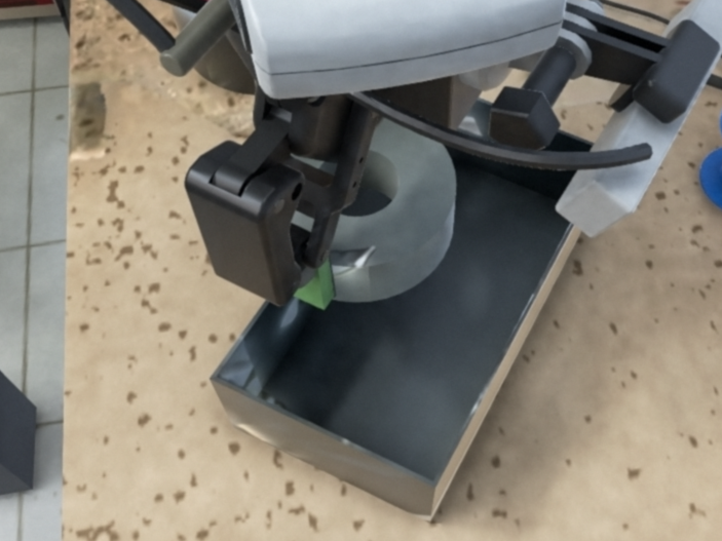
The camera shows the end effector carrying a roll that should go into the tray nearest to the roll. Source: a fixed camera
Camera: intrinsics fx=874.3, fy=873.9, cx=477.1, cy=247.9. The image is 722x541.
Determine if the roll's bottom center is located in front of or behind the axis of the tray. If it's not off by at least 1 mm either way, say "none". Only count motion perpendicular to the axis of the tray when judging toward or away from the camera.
behind

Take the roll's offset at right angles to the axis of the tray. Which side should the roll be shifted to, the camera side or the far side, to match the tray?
The camera side, 15.1 mm.
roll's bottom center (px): (360, 220)
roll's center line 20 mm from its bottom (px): (358, 193)
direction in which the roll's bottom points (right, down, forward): [-0.06, 0.53, 0.85]
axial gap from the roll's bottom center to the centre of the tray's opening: 5.2 mm
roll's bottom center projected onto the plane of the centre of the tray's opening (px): (361, 226)
